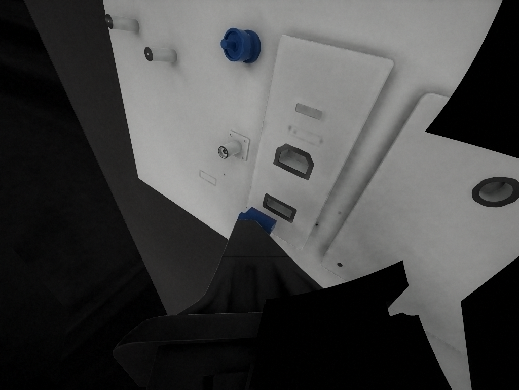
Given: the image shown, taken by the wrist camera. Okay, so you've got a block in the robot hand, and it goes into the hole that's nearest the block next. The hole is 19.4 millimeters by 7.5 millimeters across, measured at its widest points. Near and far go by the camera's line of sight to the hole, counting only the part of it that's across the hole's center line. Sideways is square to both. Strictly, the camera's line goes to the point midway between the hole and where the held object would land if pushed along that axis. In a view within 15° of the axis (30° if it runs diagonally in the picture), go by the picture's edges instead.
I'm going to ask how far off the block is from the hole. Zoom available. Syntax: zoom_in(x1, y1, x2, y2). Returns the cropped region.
zoom_in(230, 170, 330, 270)
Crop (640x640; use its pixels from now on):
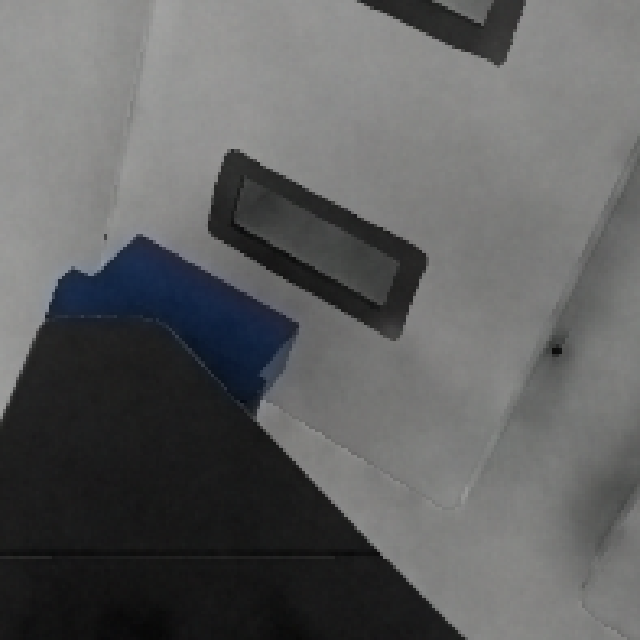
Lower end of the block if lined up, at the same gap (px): [233, 321]
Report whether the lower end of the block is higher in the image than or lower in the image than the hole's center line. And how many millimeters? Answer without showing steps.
Higher, 3 mm
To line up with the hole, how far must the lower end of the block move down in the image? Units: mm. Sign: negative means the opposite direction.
+3
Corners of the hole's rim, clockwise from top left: [242, 173], [401, 261], [381, 313], [228, 226]
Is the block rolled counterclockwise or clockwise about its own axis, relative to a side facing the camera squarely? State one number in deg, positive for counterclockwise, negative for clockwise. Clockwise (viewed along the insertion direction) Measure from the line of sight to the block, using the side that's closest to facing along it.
+20
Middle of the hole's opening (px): [311, 243]
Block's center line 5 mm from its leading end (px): [185, 329]
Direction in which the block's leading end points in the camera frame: [0.51, -0.45, 0.73]
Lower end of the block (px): [211, 301]
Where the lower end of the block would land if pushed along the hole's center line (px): [290, 225]
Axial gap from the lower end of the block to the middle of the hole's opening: 16 mm
